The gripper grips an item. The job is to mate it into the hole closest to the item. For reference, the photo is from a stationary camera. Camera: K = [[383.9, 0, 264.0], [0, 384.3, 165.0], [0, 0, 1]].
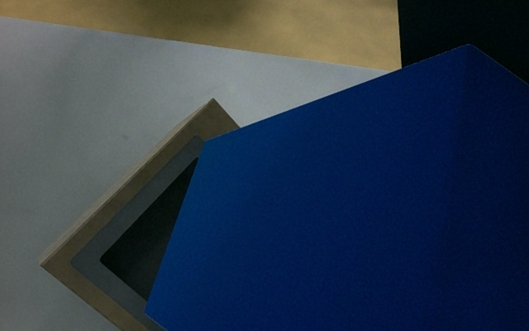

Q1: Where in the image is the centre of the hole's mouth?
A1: (201, 250)

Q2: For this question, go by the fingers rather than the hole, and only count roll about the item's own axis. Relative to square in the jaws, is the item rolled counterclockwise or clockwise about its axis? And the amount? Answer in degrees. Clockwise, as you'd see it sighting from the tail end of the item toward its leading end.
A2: 10.1 degrees counterclockwise

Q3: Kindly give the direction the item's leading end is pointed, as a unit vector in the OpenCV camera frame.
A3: [-0.55, 0.10, 0.83]

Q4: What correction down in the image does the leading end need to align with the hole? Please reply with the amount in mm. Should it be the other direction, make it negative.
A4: 2.4

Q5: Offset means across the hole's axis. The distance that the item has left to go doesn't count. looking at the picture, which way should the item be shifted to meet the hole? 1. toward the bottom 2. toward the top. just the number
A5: 1

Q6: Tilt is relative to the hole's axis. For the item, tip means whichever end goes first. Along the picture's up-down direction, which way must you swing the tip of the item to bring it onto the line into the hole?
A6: Downward

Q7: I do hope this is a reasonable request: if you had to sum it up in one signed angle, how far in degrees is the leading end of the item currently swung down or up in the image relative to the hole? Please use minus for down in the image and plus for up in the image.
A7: +1.9°

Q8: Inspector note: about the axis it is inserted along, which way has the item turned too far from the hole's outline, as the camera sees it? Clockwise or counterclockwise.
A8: counterclockwise

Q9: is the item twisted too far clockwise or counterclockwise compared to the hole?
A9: counterclockwise

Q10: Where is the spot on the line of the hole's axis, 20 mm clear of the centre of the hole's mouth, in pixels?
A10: (227, 253)

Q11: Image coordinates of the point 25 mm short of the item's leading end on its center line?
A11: (310, 256)

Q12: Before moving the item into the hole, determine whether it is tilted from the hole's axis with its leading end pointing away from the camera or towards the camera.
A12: Towards

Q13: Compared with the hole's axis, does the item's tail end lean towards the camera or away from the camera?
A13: Away

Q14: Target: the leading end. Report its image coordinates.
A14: (251, 247)

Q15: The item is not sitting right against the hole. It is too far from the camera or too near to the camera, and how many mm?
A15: Too far from the camera, by 1.5 mm.

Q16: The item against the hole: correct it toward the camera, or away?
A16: toward the camera

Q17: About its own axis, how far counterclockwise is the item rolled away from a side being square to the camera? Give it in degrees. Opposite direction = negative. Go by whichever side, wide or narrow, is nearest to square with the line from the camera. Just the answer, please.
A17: -9.5

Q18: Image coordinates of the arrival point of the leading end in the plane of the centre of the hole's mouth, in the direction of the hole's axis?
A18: (206, 244)

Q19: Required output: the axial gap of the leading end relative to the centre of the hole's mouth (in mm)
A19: 31.7
